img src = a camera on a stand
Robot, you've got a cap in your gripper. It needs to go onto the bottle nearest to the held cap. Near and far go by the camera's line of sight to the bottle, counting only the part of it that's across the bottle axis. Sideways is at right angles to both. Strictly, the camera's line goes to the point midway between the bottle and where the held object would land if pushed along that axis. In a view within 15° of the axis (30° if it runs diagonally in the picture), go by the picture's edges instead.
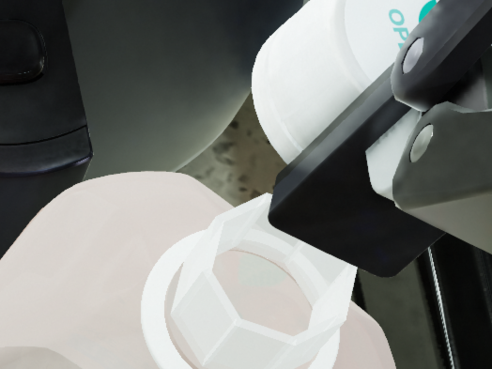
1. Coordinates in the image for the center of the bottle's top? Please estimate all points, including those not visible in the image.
(280, 267)

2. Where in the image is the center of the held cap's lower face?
(346, 112)

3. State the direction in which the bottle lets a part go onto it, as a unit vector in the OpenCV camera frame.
[-0.31, 0.43, 0.85]

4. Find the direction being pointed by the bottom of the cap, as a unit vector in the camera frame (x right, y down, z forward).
[-0.48, 0.49, 0.73]

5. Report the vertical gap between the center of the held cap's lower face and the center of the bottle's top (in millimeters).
34.1 mm

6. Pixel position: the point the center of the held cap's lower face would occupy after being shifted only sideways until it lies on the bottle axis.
(356, 174)

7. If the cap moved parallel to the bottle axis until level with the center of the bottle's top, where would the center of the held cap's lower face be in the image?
(271, 209)

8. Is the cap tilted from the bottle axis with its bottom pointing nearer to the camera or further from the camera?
Nearer

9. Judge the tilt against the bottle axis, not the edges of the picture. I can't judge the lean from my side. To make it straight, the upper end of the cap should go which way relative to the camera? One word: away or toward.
toward

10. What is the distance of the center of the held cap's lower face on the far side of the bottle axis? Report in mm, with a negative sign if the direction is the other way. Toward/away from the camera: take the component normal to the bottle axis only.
7.1

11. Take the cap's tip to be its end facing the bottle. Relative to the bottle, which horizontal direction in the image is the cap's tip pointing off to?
Left

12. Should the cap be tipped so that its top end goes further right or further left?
left
